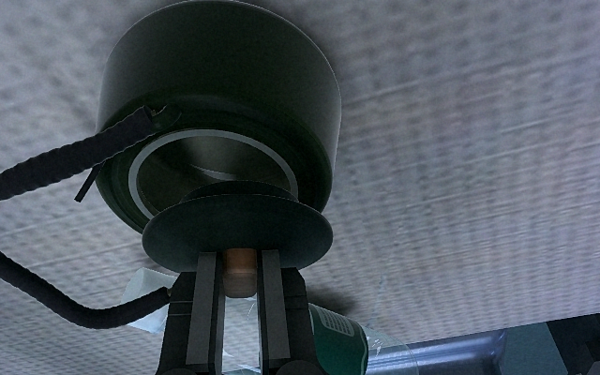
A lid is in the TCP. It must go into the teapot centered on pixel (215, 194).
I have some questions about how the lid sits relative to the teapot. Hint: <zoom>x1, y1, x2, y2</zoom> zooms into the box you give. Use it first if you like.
<zoom>80, 10, 430, 360</zoom>
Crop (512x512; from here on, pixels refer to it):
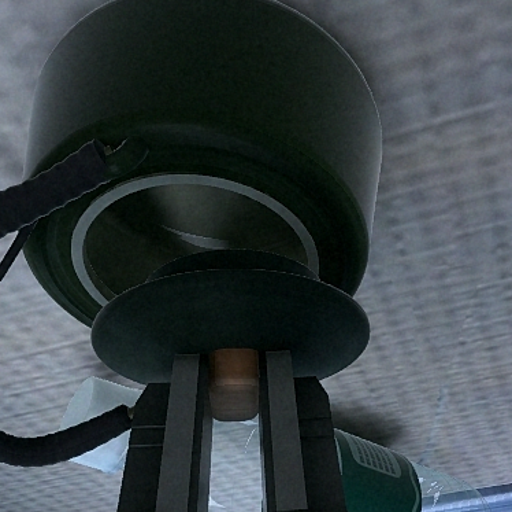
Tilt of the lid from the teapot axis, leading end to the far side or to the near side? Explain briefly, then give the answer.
Leading end at (234, 296)
20 mm back along its center line: (234, 377)
If it were straight, that would be at (228, 368)
The difference has a component of 9.8 px to the far side
At about 2.58 px/mm, that's 9.8 / 2.58 = 3.8 mm
Its tail end leans asin(3.8 / 20) = 11° that way, so its leading end points to the near side
So: near side
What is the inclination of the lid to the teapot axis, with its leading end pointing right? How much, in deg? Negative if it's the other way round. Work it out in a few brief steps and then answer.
Leading end at (234, 296)
20 mm back along its center line: (234, 377)
If it were straight, that would be at (228, 368)
The difference has a component of 7.3 px right
At about 4.66 px/mm, that's 7.3 / 4.66 = 1.6 mm
Its tail end leans asin(1.6 / 20) = 5° that way, so its leading end points left
So: -5
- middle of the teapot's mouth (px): (197, 269)
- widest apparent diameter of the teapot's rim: 228 px
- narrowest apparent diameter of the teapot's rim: 150 px
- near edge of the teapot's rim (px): (204, 184)
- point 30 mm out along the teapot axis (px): (183, 375)
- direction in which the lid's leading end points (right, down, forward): [-0.07, -0.85, 0.52]
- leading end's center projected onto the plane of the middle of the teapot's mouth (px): (236, 269)
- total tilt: 12°
